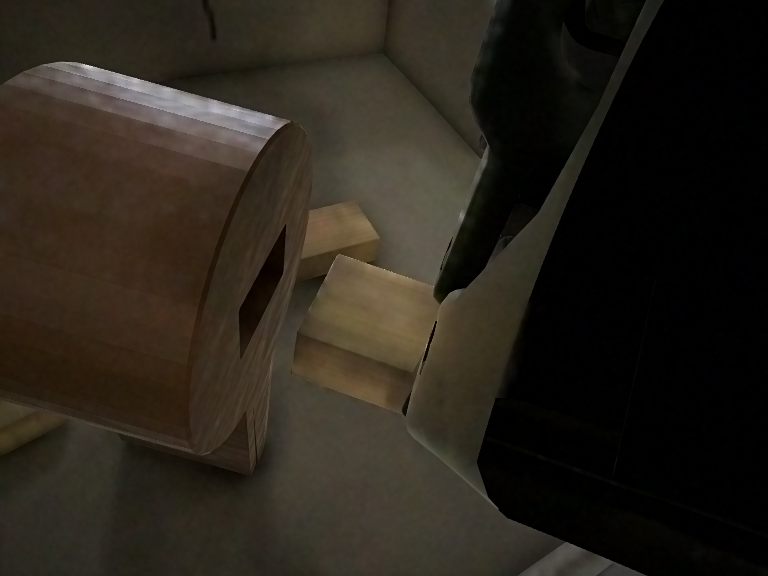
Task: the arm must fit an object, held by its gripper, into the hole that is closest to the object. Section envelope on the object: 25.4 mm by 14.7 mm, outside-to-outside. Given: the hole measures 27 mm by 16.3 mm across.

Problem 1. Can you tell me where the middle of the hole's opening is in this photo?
[264, 289]
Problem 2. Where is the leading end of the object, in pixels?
[314, 311]
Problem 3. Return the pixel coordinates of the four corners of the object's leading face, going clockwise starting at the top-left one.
[338, 252], [329, 295], [289, 375], [296, 332]
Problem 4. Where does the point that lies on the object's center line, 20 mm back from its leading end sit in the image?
[401, 342]
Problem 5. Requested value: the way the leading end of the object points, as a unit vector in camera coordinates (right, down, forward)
[-0.94, -0.33, 0.03]
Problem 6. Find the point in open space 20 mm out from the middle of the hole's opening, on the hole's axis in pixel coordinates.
[354, 314]
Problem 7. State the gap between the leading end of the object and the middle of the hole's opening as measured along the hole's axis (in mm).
11 mm
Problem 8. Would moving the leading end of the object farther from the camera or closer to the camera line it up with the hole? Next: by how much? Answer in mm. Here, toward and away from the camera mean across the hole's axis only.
closer, 3 mm
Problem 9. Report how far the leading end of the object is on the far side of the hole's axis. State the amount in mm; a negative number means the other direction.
3
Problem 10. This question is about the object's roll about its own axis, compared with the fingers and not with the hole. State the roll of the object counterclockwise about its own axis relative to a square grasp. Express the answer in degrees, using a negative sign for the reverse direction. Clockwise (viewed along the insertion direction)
-5
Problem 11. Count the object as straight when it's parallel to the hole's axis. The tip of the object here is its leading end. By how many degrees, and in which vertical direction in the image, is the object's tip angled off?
4° up
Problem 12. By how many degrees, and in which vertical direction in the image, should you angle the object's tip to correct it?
4° down
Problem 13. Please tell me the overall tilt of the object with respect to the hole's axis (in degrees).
4°
